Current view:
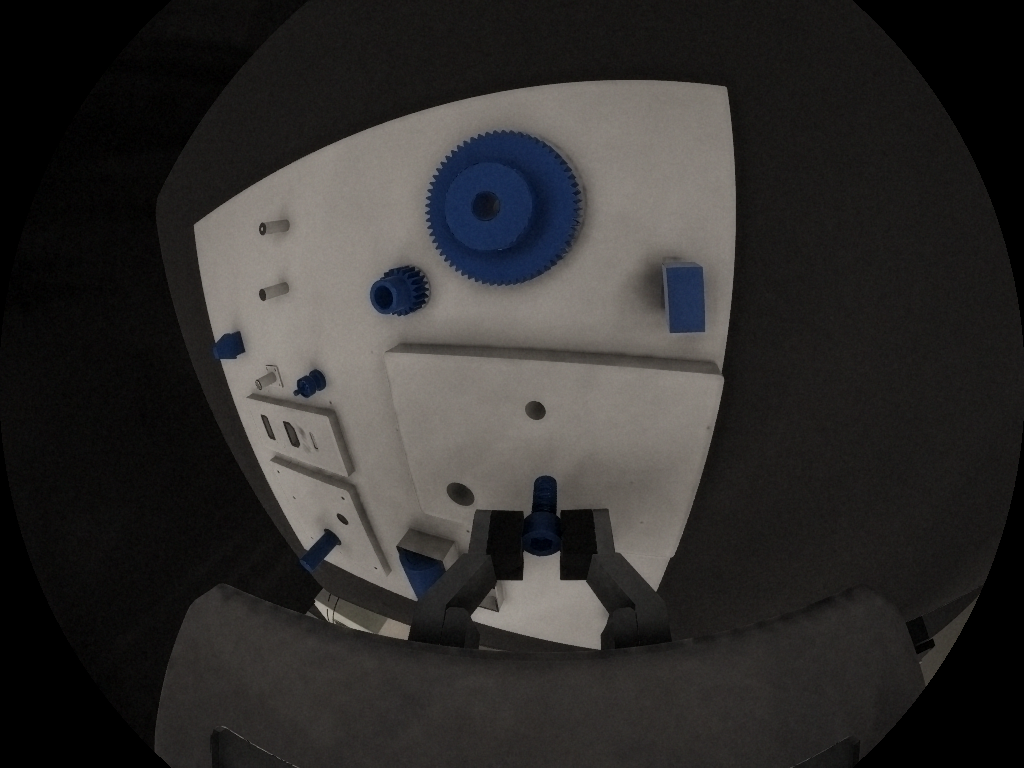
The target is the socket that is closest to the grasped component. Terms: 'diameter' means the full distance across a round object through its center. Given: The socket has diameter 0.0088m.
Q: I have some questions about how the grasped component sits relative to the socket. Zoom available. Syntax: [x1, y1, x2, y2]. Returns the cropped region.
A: [430, 370, 630, 570]
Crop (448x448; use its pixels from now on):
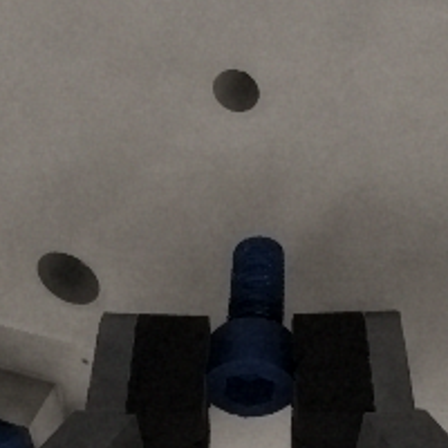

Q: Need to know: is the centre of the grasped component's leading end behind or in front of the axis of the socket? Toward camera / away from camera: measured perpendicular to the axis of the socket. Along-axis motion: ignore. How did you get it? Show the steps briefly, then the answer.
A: Leading end at (258, 252), socket at (235, 91)
Gap along the axis ≈ 30.3 mm
Pushed straight in, it lands at (297, 152)
Its miss has a component of 30.7 px away from the viewer
Scale that way ≈ 4.38 px/mm
Offset = 30.7 / 4.38 = 7.0 mm
So: Behind

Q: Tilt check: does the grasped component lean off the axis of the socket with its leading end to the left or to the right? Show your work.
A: Leading end at (258, 252)
20 mm back along its center line: (252, 343)
If it were straight, that would be at (223, 339)
The difference has a component of 27.0 px to the right
At about 6.98 px/mm, that's 27.0 / 6.98 = 3.9 mm
Its back end leans asin(3.9 / 20) = 11° that way, so its leading end points to the left
So: Left

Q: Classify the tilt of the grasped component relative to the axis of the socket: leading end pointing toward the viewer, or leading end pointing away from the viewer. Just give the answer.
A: Away
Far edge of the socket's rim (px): (228, 109)
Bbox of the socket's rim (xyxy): [213, 70, 258, 111]
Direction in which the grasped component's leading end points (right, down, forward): [0.12, -0.42, 0.90]
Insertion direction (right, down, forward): [0.32, -0.41, 0.86]
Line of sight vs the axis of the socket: 33 deg
